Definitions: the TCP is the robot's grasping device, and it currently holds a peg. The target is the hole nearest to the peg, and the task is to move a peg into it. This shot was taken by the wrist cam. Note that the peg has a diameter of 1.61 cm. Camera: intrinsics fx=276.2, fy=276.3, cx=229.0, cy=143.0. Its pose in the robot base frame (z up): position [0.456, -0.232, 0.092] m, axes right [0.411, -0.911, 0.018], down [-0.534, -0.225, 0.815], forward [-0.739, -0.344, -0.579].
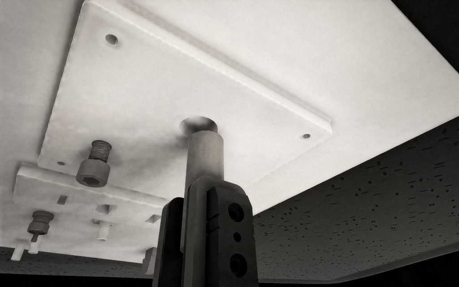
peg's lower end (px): (206, 140)
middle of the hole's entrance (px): (198, 128)
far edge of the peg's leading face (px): (205, 150)
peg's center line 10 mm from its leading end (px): (205, 158)
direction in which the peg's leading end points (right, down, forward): [-0.02, -0.81, 0.58]
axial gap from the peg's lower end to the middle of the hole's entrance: 2.8 mm
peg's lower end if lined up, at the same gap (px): (198, 133)
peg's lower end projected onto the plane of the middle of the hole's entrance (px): (206, 135)

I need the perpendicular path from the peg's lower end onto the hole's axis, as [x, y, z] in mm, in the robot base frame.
[3.5, 5.1, 0.0]

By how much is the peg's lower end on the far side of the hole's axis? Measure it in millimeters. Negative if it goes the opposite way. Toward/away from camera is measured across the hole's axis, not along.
4.9

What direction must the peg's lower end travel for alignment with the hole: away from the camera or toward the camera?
toward

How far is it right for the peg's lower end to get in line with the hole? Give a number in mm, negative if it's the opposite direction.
-3.8

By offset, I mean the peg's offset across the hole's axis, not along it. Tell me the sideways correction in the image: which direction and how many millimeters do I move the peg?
Left, 3.8 mm

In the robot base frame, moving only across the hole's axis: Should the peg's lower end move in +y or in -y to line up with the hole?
+y

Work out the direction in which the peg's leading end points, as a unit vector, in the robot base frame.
[-0.01, 0.00, -1.00]

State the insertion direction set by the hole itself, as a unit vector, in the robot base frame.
[0.00, 0.00, -1.00]
